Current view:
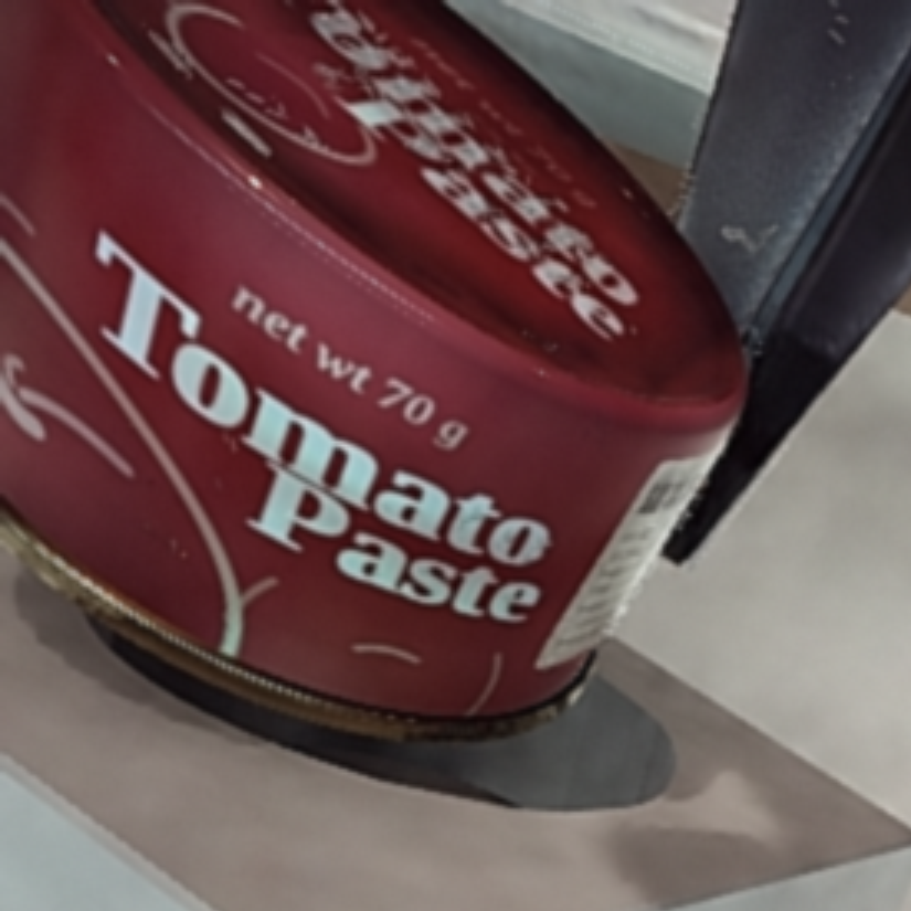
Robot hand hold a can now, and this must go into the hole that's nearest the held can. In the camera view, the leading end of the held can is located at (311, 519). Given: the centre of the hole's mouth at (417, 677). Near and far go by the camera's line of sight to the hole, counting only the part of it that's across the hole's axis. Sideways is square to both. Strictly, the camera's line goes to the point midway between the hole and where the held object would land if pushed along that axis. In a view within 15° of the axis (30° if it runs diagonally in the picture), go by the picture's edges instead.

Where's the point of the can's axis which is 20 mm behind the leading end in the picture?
(379, 345)

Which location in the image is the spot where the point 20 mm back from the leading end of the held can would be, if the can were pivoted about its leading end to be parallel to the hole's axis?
(339, 294)

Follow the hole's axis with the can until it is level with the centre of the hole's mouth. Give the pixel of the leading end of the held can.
(294, 655)

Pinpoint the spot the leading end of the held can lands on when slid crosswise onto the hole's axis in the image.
(439, 554)

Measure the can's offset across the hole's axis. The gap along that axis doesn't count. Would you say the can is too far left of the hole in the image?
Yes

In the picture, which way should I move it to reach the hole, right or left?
right

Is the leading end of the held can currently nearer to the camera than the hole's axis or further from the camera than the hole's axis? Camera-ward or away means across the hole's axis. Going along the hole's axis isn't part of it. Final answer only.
nearer

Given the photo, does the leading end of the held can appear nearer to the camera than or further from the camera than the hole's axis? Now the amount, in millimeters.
3.5 mm nearer

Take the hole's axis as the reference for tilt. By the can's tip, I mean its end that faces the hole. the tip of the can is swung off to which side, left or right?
left

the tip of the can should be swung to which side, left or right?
right

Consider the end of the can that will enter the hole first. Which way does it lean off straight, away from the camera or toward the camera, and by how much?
Away from the camera, 20°
